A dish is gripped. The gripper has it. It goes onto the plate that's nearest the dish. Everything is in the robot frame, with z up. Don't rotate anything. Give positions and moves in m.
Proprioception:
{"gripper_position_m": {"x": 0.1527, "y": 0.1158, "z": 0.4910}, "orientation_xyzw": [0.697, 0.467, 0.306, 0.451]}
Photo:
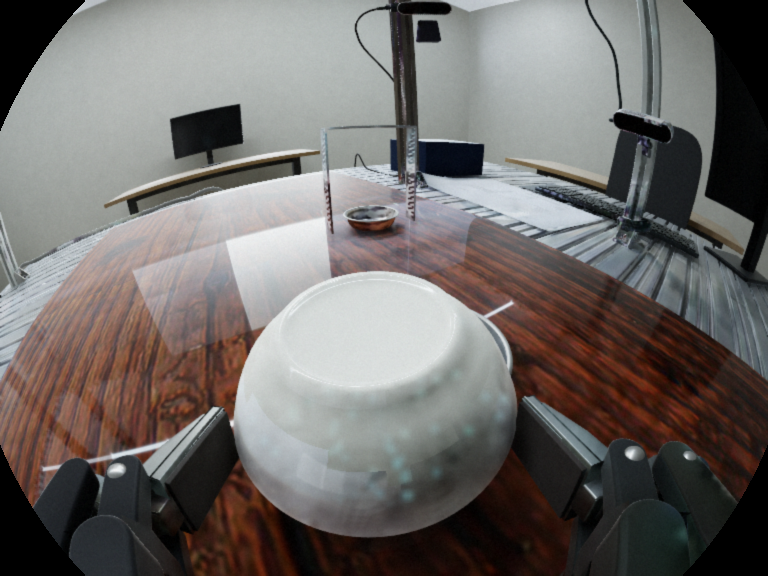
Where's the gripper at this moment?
{"x": 0.1527, "y": 0.1158, "z": 0.4910}

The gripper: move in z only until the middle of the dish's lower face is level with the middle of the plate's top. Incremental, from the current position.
{"x": 0.0000, "y": 0.0000, "z": -0.0092}
